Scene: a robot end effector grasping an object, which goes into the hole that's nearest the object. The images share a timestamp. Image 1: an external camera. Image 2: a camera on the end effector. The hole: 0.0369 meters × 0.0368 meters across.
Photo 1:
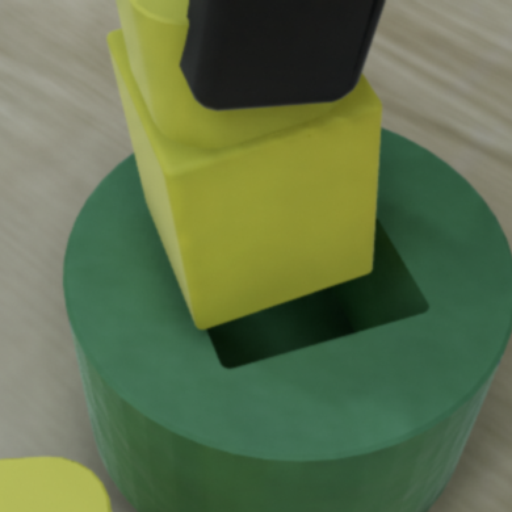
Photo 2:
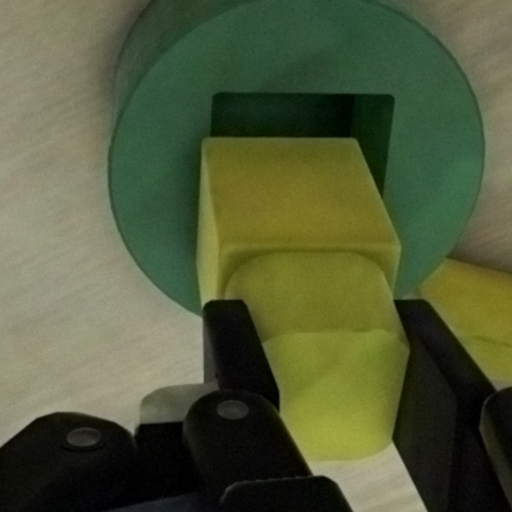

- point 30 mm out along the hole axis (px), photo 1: [300, 127]
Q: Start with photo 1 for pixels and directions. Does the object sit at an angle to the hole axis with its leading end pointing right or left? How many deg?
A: right, 5°
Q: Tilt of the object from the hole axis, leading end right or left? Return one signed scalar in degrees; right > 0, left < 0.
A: 5
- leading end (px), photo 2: [274, 203]
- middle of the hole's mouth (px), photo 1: [289, 258]
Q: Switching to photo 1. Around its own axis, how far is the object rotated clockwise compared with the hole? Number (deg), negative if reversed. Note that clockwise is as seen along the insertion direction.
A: 0
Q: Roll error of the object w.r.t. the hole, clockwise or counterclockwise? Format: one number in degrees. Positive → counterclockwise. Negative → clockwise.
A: 0
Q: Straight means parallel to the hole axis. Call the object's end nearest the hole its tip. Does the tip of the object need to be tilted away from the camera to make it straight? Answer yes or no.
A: no
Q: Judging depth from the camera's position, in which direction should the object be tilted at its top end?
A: Away from the camera's position
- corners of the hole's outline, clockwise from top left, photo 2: [212, 91], [395, 94], [375, 255], [204, 254]
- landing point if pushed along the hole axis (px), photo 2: [272, 197]
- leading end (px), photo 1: [255, 234]
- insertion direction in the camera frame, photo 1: [0.00, 0.60, 0.80]
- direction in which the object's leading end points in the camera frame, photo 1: [0.09, 0.55, 0.83]
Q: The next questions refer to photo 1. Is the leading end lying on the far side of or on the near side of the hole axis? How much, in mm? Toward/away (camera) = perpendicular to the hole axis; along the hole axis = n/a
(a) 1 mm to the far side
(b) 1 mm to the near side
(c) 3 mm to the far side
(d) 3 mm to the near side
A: c
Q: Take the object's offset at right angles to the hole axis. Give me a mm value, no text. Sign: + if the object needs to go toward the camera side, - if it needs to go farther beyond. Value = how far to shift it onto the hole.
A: 3
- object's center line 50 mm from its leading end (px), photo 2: [314, 363]
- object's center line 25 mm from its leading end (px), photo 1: [244, 131]
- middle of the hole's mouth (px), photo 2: [297, 177]
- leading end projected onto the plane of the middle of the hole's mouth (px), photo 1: [254, 244]
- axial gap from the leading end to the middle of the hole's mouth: 3 mm
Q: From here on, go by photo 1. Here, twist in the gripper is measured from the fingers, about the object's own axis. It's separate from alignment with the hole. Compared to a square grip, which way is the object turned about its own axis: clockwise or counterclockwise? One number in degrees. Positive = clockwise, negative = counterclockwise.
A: 0
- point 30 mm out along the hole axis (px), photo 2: [321, 246]
